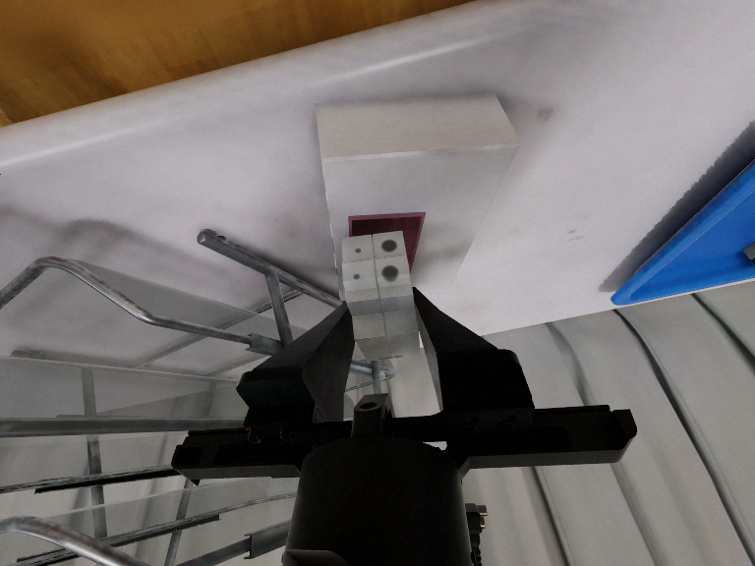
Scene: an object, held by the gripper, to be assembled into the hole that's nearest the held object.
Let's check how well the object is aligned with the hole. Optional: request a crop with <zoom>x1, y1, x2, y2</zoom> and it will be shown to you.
<zoom>230, 170, 480, 420</zoom>
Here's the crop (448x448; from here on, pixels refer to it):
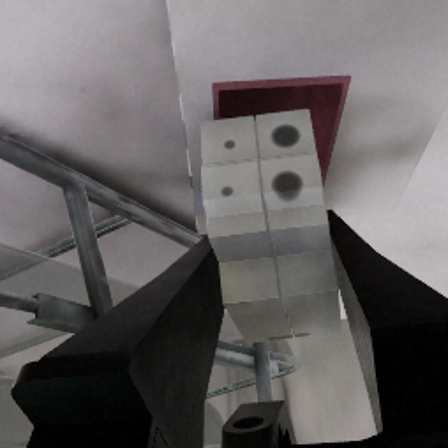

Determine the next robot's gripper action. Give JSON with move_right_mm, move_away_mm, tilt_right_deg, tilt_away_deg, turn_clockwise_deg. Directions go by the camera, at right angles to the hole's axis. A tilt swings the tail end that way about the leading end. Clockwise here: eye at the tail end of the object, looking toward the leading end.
{"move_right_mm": 3.1, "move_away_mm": 0.0, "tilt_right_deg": 3, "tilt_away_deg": 4, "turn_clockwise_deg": 10}

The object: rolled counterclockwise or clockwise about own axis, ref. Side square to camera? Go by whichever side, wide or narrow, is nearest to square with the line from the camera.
Counterclockwise
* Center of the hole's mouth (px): (275, 158)
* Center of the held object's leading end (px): (269, 175)
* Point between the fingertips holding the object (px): (277, 223)
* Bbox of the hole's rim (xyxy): [218, 78, 345, 217]
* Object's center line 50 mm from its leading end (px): (286, 312)
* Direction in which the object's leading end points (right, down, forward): [-0.10, -0.85, 0.52]
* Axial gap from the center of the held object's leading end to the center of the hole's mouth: 6.4 mm
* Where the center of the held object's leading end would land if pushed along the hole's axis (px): (266, 160)
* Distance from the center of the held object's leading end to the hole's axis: 3.1 mm
